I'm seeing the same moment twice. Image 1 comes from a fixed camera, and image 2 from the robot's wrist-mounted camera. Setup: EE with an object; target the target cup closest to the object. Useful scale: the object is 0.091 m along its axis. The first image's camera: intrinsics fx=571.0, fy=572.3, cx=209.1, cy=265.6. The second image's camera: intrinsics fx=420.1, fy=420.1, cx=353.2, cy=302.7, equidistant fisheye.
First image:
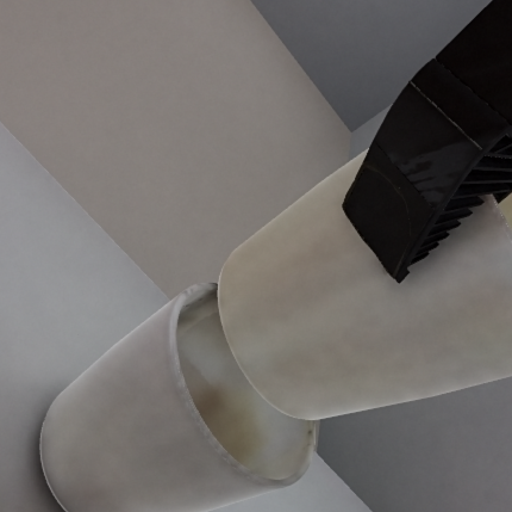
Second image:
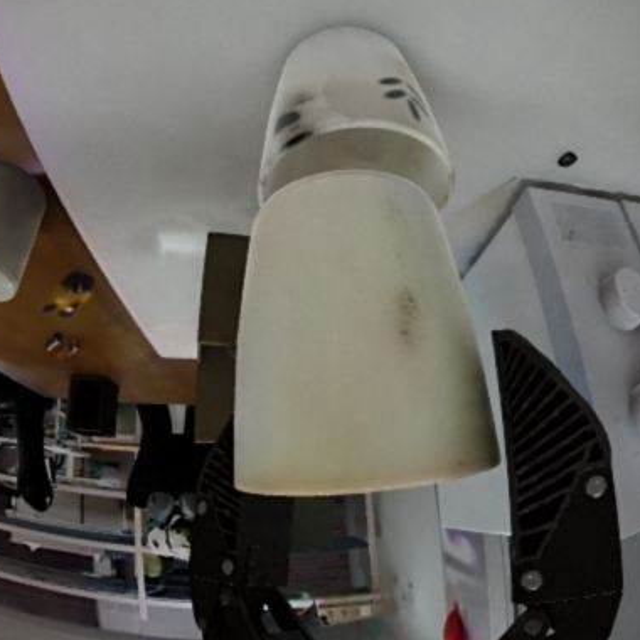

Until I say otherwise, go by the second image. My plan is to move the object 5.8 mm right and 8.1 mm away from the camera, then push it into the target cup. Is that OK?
No. Tilt the object's tail end 5 degrees toward the camera, pivoting on its leading end. Then make that move, and guide it straight in.
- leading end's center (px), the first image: (275, 332)
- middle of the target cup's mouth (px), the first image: (250, 375)
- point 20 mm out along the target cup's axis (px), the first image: (292, 353)
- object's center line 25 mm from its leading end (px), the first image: (331, 305)
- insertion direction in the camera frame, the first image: [-0.72, 0.49, 0.49]
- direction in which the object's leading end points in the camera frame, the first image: [-0.71, 0.43, 0.55]
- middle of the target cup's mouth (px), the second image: (357, 198)
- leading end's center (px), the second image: (345, 221)
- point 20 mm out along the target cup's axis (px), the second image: (361, 238)
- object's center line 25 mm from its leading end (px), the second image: (350, 283)
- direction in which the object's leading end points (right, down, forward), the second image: [-0.09, -0.93, 0.35]
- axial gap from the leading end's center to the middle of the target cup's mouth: 17.2 mm
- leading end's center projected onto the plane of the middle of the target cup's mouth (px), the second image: (342, 186)
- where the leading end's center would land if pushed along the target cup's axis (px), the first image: (240, 351)
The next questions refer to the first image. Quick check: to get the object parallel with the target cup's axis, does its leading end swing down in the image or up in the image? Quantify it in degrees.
4 degrees down
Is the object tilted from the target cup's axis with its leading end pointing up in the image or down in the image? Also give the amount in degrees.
4 degrees up
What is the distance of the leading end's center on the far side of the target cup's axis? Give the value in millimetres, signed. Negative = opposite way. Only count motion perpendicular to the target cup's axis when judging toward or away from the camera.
2.4
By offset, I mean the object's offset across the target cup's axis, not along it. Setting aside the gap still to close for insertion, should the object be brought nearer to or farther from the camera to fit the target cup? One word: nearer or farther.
nearer
